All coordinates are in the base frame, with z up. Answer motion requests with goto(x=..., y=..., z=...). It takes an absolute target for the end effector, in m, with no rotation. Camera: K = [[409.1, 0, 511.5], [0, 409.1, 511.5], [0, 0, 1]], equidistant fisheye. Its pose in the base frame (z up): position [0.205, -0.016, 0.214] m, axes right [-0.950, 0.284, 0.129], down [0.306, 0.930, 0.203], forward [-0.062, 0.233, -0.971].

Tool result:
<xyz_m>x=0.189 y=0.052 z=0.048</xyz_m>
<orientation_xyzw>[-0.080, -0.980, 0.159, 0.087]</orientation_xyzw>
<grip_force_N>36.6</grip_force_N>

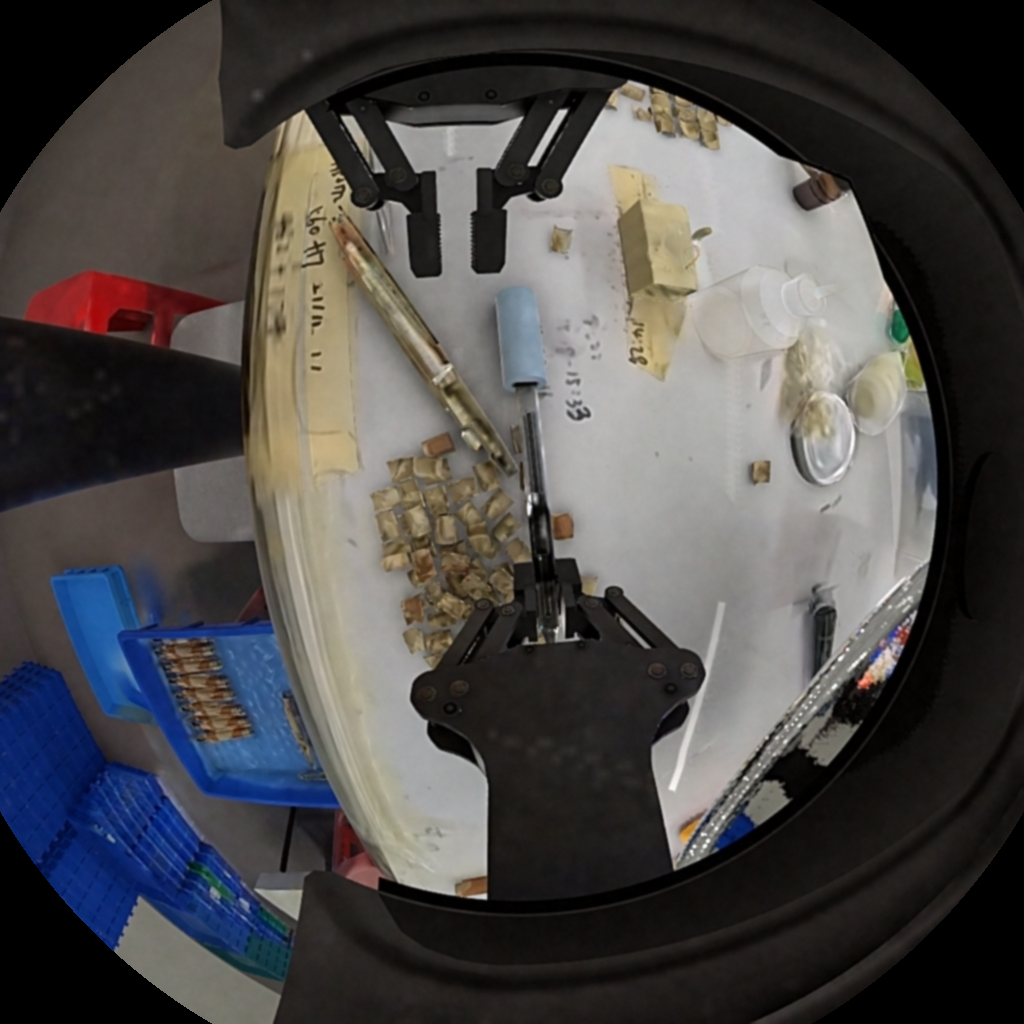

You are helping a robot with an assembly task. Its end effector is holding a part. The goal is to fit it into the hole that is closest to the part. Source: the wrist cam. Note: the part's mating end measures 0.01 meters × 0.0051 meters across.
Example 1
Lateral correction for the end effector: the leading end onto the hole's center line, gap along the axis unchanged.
goto(x=0.189, y=0.051, z=0.050)

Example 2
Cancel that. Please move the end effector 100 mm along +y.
goto(x=0.189, y=0.152, z=0.048)
